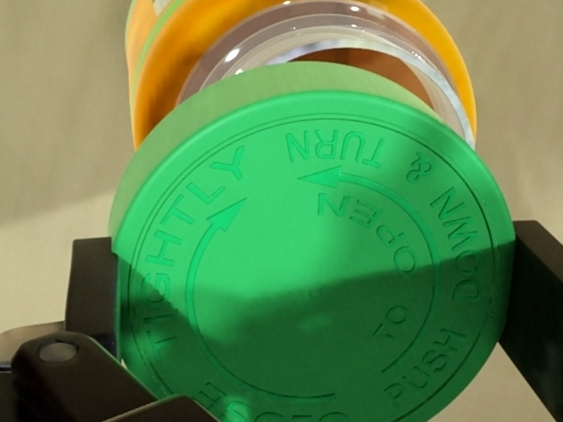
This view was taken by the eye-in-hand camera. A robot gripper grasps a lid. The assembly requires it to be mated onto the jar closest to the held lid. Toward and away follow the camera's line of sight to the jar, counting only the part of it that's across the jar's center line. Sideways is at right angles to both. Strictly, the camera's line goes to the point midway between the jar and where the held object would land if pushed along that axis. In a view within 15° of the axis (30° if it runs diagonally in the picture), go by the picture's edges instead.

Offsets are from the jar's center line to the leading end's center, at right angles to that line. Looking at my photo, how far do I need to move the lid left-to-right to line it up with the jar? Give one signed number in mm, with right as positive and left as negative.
+14.4 mm
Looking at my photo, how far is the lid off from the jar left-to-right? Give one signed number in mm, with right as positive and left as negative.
-14.4 mm
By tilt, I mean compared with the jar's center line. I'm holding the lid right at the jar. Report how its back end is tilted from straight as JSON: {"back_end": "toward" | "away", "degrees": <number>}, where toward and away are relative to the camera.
{"back_end": "away", "degrees": 2}
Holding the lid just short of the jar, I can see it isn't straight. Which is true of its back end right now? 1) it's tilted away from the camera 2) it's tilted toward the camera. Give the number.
1
